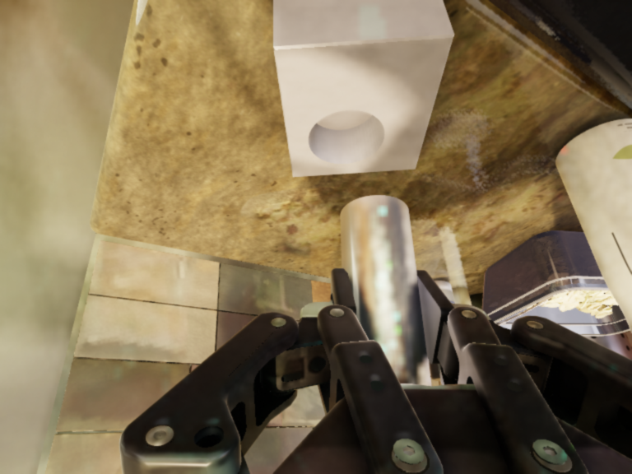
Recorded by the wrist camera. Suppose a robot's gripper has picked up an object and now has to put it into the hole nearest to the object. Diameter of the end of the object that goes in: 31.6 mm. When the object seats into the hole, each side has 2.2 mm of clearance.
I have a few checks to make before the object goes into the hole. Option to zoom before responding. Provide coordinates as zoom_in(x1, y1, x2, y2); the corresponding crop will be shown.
zoom_in(200, 60, 550, 410)
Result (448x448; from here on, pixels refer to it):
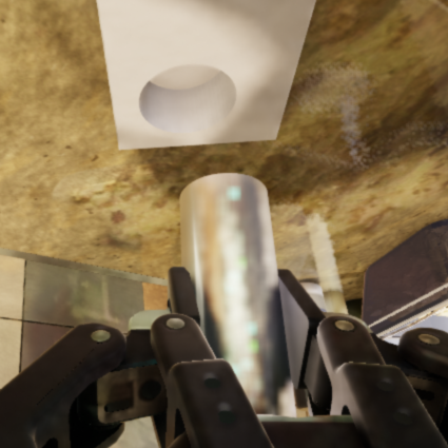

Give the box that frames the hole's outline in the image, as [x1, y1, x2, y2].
[138, 64, 236, 133]

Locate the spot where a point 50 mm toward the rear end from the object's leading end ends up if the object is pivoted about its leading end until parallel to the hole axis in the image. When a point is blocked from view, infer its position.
(242, 331)

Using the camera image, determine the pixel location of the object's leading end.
(222, 196)

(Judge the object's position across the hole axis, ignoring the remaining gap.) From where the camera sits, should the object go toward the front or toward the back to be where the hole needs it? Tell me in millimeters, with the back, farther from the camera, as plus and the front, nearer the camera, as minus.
-16 mm

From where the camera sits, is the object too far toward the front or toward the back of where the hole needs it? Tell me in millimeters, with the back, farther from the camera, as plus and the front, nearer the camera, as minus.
+16 mm

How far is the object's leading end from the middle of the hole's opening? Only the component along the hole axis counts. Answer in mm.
32 mm

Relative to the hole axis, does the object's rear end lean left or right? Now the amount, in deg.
Left, 3.0°

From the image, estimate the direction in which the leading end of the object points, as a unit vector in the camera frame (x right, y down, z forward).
[0.00, -0.88, 0.47]

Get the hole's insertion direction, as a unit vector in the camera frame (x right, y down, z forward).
[-0.05, -0.88, 0.48]

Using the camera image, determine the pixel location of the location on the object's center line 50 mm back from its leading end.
(233, 332)

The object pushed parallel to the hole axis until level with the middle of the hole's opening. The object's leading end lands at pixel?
(212, 125)

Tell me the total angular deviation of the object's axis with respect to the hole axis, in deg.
3.0°
